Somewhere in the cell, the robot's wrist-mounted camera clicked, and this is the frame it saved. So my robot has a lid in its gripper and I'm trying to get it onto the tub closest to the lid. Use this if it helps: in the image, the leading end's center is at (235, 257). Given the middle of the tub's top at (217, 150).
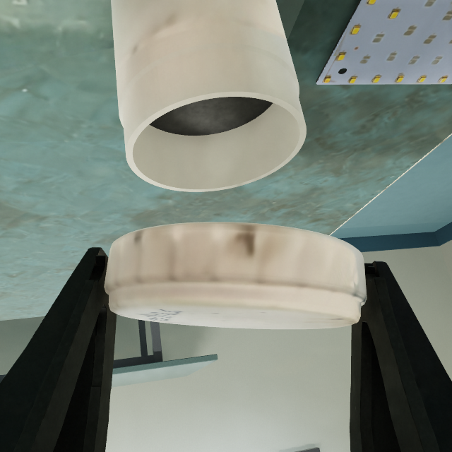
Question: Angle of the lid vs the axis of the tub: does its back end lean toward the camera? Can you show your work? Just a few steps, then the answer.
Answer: Leading end at (235, 257)
10 mm back along its center line: (234, 296)
If it were straight, that would be at (242, 295)
The difference has a component of 0.5 px away from the camera
At about 0.84 px/mm, that's 0.5 / 0.84 = 0.6 mm
Its back end leans asin(0.6 / 10) = 3° that way, so its leading end points toward the camera
Answer: no
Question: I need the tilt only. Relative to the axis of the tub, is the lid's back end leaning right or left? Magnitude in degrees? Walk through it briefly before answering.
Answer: Leading end at (235, 257)
10 mm back along its center line: (234, 296)
If it were straight, that would be at (242, 295)
The difference has a component of 8.2 px left
At about 4.02 px/mm, that's 8.2 / 4.02 = 2.0 mm
Its back end leans asin(2.0 / 10) = 12° that way, so its leading end points right
Answer: 12° left
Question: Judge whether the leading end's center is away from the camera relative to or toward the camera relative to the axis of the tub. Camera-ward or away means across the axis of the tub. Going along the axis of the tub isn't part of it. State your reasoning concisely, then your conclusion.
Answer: Leading end at (235, 257), tub at (217, 150)
Gap along the axis ≈ 34.9 mm
Pushed straight on, it lands at (215, 141)
Its miss has a component of 9.4 px toward the camera
Scale that way ≈ 1.83 px/mm
Offset = 9.4 / 1.83 = 5.1 mm
Answer: toward
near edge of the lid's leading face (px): (227, 220)
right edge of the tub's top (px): (306, 135)
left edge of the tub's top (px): (128, 166)
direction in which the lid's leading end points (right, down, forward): [0.05, -0.96, 0.29]
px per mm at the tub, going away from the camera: 1.8
